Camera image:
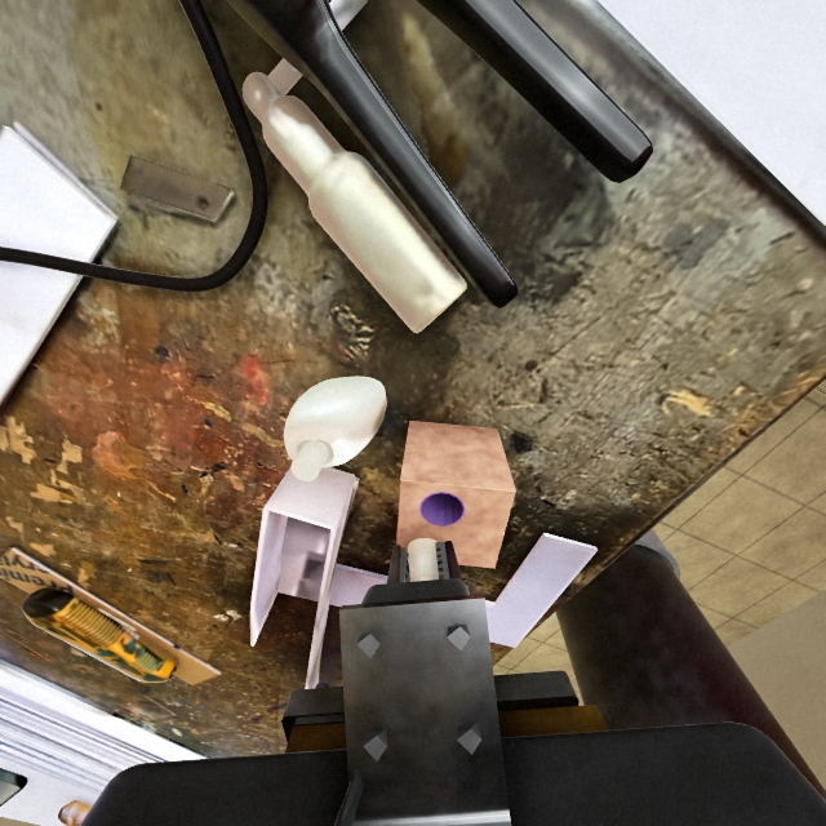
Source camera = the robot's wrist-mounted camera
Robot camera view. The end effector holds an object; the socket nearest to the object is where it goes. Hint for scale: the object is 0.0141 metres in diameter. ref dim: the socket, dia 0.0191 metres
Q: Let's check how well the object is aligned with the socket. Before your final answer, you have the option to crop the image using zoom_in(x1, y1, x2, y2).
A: zoom_in(350, 470, 480, 600)
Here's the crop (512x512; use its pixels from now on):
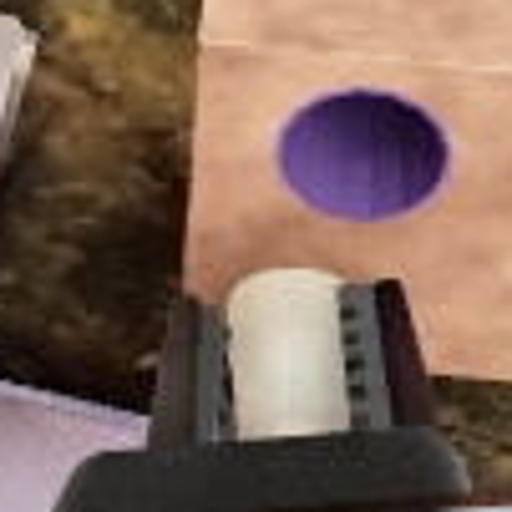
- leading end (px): [289, 299]
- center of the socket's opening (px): [363, 156]
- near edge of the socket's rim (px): [365, 92]
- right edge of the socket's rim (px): [446, 159]
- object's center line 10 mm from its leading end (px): [294, 386]
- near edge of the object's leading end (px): [290, 267]
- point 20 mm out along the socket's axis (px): [364, 292]
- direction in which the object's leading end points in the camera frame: [-0.03, -0.66, 0.75]
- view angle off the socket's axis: 43°
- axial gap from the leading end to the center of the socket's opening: 11.4 mm
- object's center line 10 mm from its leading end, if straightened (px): [286, 373]
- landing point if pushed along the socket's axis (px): [293, 224]

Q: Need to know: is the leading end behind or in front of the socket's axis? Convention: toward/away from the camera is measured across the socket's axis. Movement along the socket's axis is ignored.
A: behind

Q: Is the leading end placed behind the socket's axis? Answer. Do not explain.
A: yes

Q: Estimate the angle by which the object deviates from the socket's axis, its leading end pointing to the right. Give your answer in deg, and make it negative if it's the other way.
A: -5

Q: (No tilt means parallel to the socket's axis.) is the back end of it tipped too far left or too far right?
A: right

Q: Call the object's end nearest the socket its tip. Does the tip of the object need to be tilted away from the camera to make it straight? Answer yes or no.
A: yes
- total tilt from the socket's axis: 15°
